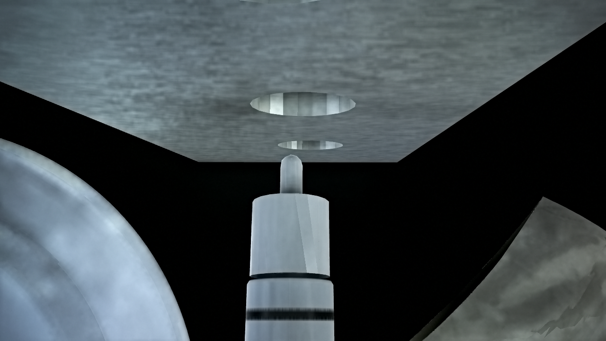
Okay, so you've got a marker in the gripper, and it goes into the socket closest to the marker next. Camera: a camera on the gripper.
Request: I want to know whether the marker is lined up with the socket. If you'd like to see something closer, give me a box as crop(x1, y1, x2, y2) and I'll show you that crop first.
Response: crop(160, 1, 500, 341)
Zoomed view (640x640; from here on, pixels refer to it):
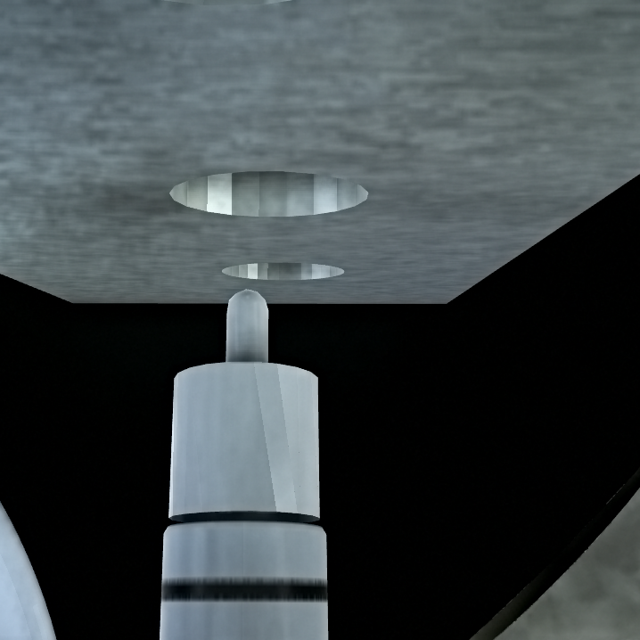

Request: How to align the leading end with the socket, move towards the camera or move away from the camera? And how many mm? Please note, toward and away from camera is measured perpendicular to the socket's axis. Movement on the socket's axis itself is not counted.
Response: 0.5 mm away

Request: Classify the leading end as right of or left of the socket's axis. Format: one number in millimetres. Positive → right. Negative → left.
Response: -1.6

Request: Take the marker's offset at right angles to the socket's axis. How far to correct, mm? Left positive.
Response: -1.6 mm

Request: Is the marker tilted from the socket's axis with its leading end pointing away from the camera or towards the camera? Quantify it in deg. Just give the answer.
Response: 13° away

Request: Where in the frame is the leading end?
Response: (247, 290)

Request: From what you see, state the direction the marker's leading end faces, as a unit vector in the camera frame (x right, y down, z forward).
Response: [0.00, -0.95, 0.31]

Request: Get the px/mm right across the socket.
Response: 12.4

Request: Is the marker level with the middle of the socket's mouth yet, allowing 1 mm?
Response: No

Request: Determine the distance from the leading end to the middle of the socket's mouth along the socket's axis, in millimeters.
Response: 7.7

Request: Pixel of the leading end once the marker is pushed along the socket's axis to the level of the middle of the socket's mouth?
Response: (248, 195)
